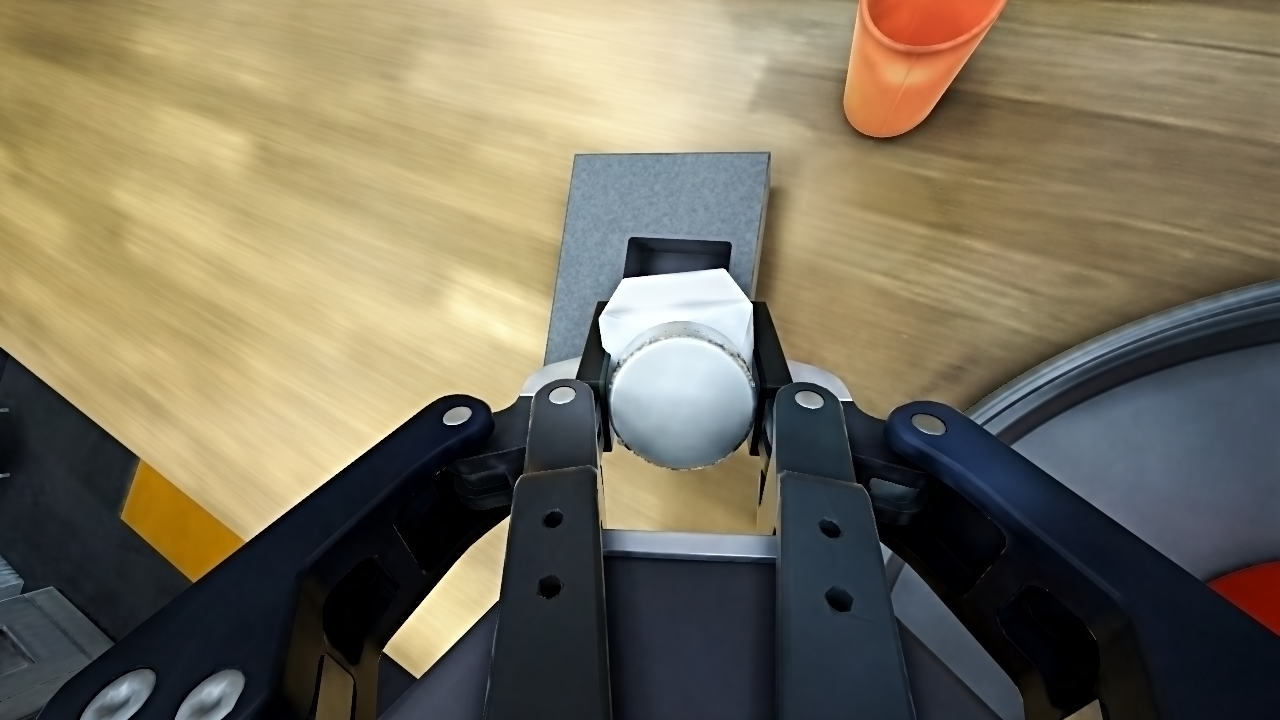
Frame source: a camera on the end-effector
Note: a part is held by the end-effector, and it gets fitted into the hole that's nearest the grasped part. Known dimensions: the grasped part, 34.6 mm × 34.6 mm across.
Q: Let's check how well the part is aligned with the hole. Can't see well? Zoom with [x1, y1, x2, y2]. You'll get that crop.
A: [480, 50, 920, 490]
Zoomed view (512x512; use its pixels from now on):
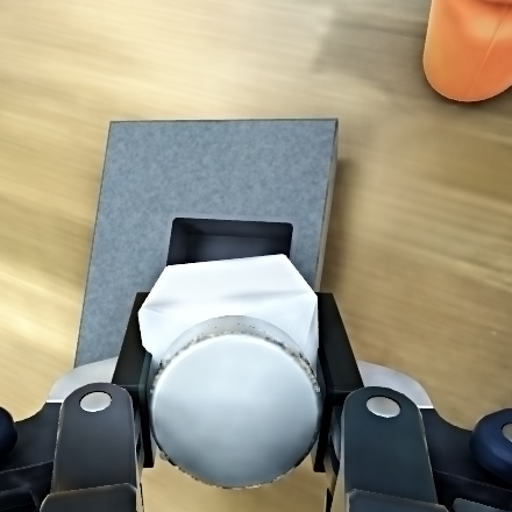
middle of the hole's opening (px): (222, 281)
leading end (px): (229, 318)
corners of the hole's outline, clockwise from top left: (173, 217), (293, 223), (276, 350), (156, 335)
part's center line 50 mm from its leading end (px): (232, 385)
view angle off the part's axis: 16°
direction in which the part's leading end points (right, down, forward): [0.07, -0.35, 0.93]
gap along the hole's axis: 14 mm
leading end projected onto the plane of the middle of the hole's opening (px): (238, 324)
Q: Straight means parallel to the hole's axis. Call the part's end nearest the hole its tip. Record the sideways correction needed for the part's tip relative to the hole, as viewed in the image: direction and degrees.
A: Right, 11°
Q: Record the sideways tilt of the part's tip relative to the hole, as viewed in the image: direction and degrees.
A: Left, 11°
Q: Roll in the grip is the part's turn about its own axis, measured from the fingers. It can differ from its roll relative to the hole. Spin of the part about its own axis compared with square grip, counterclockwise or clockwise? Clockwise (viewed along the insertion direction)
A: counterclockwise
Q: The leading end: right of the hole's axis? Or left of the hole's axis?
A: right
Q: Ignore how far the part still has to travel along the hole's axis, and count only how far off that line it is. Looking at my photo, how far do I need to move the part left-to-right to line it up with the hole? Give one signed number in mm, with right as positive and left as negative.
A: -5 mm
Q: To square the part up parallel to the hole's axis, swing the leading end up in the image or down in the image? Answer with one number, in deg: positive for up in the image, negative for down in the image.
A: -24
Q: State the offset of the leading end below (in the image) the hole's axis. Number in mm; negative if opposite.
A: 15
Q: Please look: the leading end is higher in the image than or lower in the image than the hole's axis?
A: lower
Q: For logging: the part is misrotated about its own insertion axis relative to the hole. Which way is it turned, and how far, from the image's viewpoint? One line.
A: counterclockwise 11 degrees
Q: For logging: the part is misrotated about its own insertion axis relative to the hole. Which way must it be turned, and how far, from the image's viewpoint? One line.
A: clockwise 11 degrees
